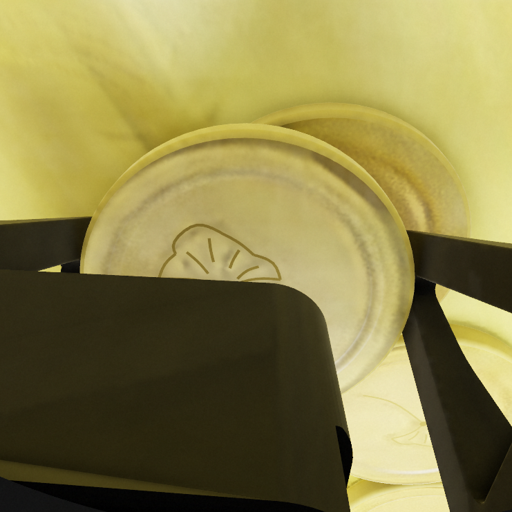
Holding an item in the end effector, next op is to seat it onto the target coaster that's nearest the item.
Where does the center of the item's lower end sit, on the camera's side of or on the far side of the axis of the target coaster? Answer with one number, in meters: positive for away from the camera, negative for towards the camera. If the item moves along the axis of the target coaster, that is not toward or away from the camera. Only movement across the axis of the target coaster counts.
-0.0021

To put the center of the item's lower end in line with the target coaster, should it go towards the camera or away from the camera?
Away

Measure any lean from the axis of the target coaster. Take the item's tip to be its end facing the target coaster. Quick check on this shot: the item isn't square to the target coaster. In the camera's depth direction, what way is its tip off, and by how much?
Away from the camera, 6°

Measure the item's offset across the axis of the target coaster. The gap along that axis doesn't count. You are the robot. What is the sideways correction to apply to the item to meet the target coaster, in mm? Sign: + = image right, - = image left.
+19.7 mm

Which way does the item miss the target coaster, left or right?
left

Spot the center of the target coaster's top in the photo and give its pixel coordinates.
[317, 257]

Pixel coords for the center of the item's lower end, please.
[243, 281]

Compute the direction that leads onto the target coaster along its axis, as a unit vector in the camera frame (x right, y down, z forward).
[0.08, -0.56, 0.82]

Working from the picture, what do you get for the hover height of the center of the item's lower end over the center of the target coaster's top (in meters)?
0.0128 m

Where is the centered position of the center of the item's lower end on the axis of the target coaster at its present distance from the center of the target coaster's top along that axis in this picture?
[322, 285]

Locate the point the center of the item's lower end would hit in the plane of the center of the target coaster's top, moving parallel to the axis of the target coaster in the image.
[245, 254]
